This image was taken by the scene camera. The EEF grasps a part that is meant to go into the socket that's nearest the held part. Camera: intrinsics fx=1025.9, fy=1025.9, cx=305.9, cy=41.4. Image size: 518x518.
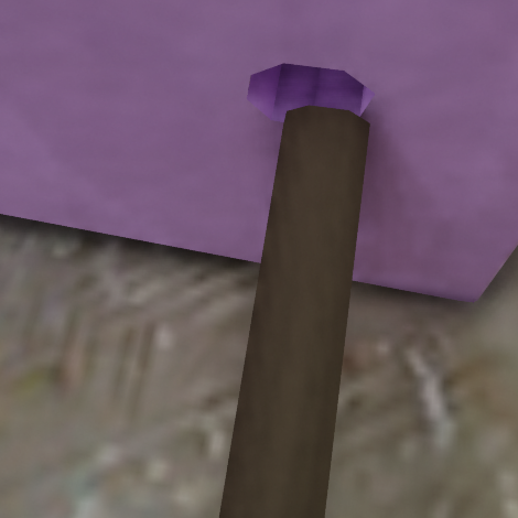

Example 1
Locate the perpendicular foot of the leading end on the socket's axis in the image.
(306, 113)
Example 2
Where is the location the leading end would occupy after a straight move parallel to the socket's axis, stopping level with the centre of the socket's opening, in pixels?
(328, 107)
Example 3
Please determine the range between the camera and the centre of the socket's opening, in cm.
14.1 cm
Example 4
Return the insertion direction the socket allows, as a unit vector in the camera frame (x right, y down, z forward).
[0.14, -0.79, 0.60]
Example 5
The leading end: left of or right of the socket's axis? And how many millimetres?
right, 2.8 mm
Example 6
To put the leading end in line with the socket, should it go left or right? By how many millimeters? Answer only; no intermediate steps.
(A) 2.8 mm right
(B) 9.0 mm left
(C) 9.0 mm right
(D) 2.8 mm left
D
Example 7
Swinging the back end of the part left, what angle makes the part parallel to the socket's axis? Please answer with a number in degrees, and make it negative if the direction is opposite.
+0.4
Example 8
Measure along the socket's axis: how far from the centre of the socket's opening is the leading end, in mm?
2.7 mm
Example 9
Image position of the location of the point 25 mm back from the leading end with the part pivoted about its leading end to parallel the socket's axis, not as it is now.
(300, 294)
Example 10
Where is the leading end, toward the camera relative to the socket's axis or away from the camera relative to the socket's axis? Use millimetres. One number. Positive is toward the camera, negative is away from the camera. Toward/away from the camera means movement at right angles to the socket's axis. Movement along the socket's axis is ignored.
-1.9
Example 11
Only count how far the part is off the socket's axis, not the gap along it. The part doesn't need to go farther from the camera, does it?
No, it doesn't.
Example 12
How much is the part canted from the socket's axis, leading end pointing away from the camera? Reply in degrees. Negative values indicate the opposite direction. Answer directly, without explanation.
-3.6
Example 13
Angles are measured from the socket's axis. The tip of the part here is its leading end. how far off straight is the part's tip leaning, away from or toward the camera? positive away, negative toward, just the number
-3.6°
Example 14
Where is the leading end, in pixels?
(326, 124)
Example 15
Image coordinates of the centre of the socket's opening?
(309, 97)
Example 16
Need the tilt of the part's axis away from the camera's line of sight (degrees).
61.2°
